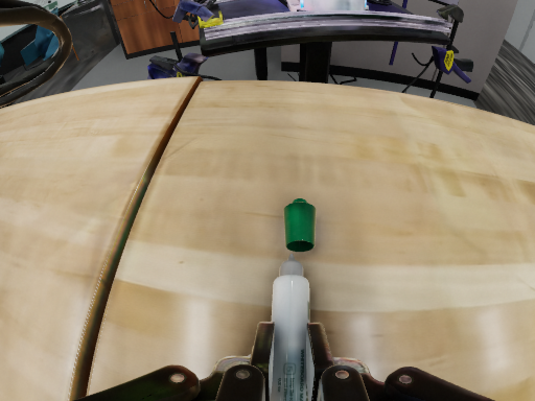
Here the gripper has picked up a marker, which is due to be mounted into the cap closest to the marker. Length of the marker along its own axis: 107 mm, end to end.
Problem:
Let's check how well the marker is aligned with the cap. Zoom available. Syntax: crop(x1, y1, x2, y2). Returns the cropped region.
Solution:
crop(240, 210, 360, 330)
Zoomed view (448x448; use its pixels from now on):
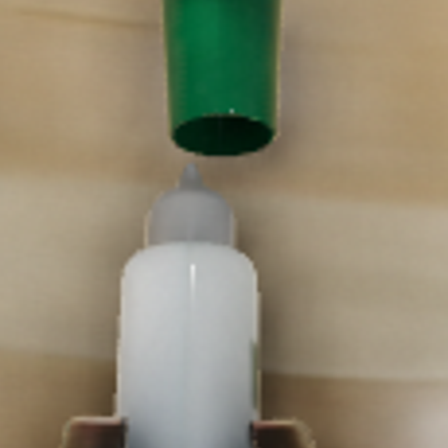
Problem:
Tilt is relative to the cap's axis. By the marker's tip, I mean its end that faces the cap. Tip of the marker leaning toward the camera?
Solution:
No
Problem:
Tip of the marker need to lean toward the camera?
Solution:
Yes
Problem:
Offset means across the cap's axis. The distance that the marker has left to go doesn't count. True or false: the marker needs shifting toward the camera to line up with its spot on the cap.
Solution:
True
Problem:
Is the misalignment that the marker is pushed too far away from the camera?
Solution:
Yes
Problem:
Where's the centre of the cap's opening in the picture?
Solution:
(222, 136)
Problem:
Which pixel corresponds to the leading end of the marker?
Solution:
(191, 164)
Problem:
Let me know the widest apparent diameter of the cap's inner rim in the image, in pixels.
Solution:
99
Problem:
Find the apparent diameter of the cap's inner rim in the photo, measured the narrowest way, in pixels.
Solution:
41
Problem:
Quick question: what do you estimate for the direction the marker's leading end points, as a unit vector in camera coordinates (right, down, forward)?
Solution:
[0.05, -0.78, 0.63]
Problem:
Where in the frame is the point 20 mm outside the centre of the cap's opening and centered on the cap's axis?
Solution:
(221, 274)
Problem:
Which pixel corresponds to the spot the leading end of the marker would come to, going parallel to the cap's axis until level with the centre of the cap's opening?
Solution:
(191, 142)
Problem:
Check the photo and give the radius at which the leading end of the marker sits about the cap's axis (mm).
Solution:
4.8
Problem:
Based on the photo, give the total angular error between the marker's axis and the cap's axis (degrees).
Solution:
5
